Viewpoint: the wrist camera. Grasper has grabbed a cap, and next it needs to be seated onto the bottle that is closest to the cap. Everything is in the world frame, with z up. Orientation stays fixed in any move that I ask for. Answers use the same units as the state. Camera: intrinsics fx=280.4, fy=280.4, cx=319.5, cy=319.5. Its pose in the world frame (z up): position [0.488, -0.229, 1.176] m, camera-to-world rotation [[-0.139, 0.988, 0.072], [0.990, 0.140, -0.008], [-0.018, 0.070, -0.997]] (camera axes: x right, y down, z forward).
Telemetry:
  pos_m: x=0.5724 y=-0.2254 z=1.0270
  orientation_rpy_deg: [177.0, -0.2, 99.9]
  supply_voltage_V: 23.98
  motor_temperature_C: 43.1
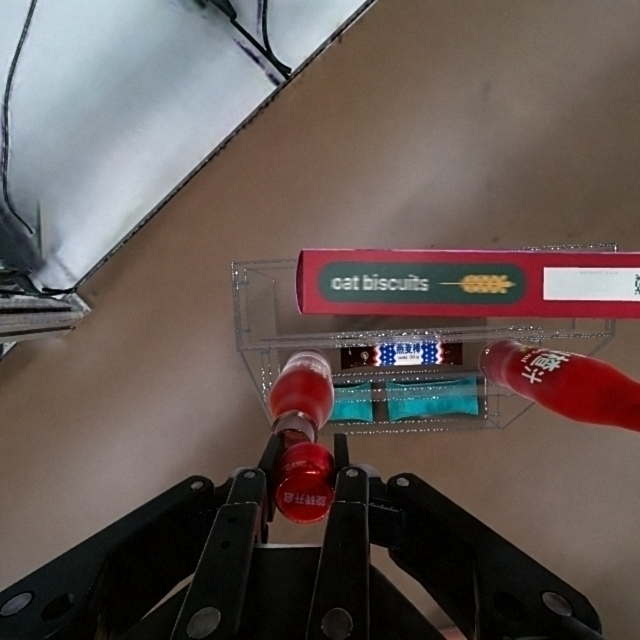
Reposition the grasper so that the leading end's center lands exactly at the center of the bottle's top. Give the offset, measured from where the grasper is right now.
x=0.0002 y=-0.0100 z=-0.0146
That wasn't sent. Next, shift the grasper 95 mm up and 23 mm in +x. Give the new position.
x=0.5954 y=-0.2254 z=1.1220
